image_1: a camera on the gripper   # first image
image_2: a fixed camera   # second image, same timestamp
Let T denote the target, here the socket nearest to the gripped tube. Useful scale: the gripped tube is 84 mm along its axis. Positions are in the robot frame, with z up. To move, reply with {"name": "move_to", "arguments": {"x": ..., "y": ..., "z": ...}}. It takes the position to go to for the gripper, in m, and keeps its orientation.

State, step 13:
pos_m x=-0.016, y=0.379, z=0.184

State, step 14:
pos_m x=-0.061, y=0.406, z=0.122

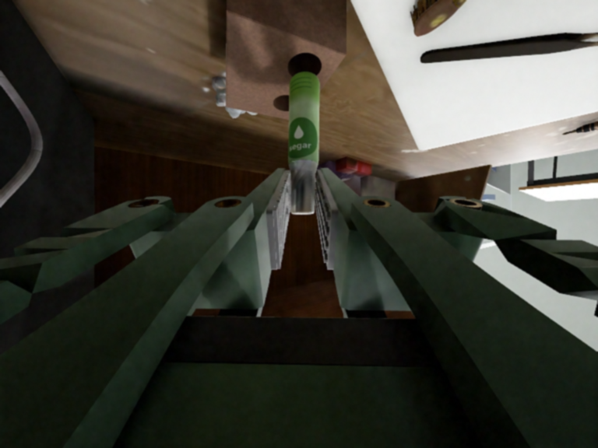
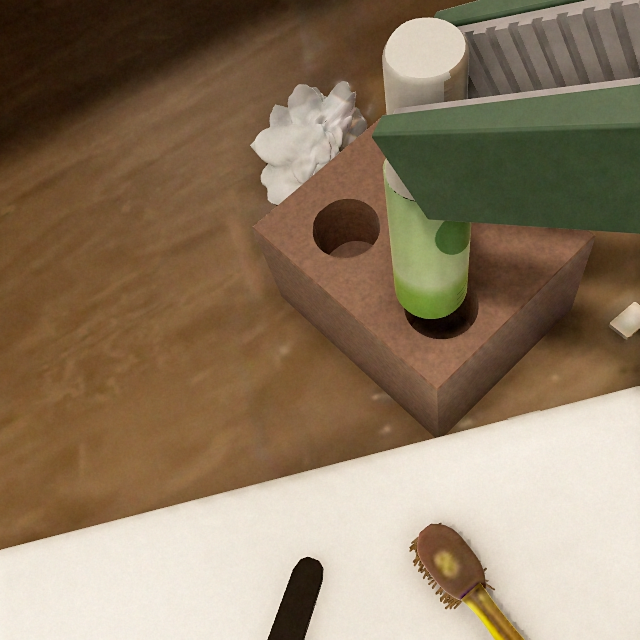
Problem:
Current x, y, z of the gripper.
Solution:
x=-0.061, y=0.406, z=0.122

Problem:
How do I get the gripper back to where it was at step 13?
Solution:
{"name": "move_to", "arguments": {"x": -0.016, "y": 0.379, "z": 0.184}}

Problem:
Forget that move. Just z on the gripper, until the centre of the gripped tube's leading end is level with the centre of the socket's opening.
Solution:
{"name": "move_to", "arguments": {"x": -0.061, "y": 0.406, "z": 0.115}}
